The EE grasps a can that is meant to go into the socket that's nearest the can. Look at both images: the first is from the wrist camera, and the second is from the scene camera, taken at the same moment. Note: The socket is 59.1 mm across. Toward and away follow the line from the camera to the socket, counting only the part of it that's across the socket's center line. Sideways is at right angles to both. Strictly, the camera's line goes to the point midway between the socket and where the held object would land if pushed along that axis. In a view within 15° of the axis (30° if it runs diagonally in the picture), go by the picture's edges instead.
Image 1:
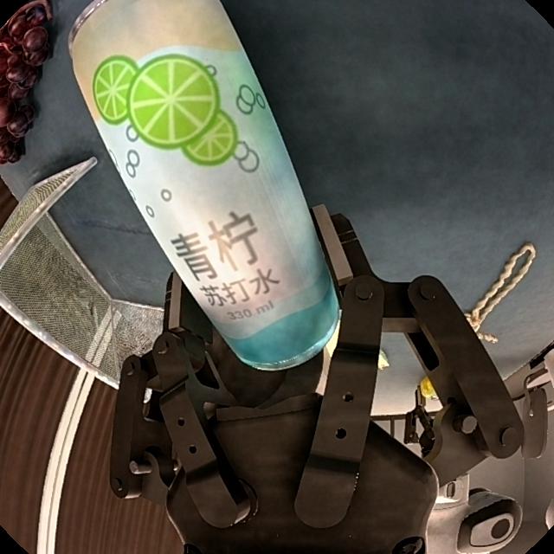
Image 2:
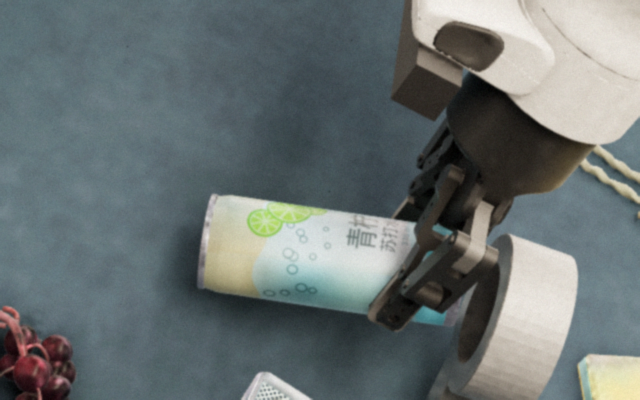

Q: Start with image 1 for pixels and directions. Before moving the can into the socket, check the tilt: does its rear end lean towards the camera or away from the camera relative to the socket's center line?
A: Away
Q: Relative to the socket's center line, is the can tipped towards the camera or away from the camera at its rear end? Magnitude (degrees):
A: 12° away
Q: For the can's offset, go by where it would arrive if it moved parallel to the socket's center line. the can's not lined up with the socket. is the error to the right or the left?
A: to the right
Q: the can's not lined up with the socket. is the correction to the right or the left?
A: to the left
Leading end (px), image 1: [284, 324]
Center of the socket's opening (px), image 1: [236, 359]
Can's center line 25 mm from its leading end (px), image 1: [265, 285]
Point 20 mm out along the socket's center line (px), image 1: [217, 342]
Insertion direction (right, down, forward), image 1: [0.33, 0.63, 0.70]
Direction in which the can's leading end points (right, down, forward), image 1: [0.36, 0.78, 0.52]
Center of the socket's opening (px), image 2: [478, 312]
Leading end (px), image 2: [460, 278]
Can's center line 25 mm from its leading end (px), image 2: [417, 272]
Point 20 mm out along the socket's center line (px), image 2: [444, 300]
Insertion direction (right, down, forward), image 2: [0.94, 0.33, 0.12]
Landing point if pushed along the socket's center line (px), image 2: [475, 284]
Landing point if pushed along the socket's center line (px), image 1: [290, 332]
